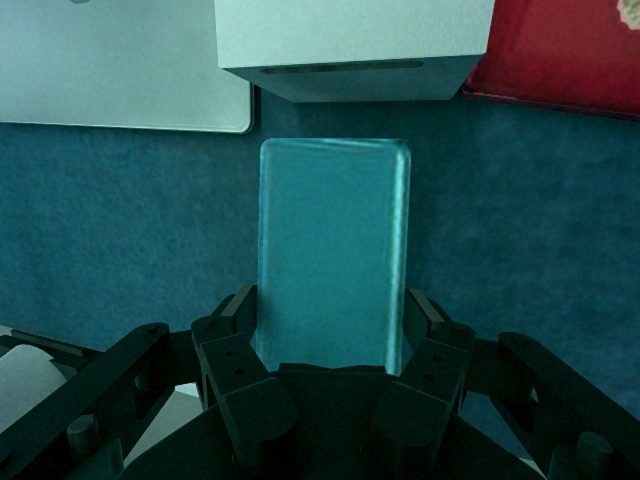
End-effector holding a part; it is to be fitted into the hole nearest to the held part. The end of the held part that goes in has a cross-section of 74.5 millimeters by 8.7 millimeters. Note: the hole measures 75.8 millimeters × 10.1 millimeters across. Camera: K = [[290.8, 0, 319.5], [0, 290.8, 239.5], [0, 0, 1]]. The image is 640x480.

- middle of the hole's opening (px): (336, 68)
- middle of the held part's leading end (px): (333, 138)
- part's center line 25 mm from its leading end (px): (333, 190)
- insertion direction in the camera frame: [0.03, -0.96, -0.28]
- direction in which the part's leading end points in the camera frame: [-0.01, -1.00, -0.07]
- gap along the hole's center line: 30.3 mm
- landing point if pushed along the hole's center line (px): (336, 68)
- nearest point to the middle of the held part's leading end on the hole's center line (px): (333, 138)
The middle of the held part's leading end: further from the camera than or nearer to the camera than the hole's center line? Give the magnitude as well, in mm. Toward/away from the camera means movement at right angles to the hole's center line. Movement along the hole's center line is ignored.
0.2 mm further
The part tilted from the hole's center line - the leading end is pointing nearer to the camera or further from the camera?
further
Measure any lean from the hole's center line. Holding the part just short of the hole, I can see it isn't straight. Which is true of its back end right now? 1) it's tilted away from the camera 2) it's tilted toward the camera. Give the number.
2
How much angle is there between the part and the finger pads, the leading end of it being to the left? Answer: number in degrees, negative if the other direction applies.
1
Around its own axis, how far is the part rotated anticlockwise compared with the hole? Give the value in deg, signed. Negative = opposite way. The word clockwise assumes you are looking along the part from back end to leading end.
-15
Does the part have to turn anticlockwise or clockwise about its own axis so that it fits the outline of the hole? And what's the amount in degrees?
15° anticlockwise
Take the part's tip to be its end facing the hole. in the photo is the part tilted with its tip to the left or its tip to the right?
left
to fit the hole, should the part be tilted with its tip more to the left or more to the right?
right
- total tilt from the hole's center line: 12°
